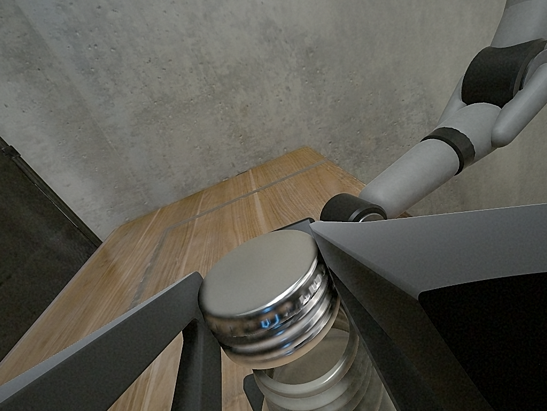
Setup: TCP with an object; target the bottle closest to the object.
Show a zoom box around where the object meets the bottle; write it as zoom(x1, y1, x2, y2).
zoom(200, 201, 410, 411)
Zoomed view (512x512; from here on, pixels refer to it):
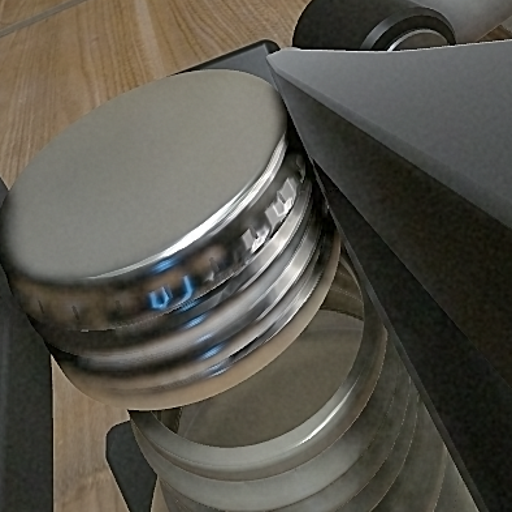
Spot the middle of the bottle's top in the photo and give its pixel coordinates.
(241, 315)
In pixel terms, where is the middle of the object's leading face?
(190, 260)
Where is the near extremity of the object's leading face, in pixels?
(248, 378)
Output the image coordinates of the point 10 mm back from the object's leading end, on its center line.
(159, 199)
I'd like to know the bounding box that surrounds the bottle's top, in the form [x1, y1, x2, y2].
[114, 208, 381, 467]
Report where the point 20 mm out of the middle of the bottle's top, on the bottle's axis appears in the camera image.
(180, 195)
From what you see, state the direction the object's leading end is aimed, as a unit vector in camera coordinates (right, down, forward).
[0.39, 0.86, 0.33]
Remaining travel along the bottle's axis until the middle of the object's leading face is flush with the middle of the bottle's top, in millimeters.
5 mm
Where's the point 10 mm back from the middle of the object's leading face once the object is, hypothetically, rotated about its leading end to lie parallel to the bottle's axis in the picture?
(161, 204)
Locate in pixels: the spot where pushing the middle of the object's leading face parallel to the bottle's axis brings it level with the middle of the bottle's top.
(203, 285)
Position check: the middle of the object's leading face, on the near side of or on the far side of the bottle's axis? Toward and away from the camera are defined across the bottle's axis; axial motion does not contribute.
Far side
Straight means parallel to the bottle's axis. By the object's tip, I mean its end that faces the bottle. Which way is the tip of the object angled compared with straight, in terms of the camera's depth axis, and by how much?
Toward the camera, 5°
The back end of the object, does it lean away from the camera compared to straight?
Yes
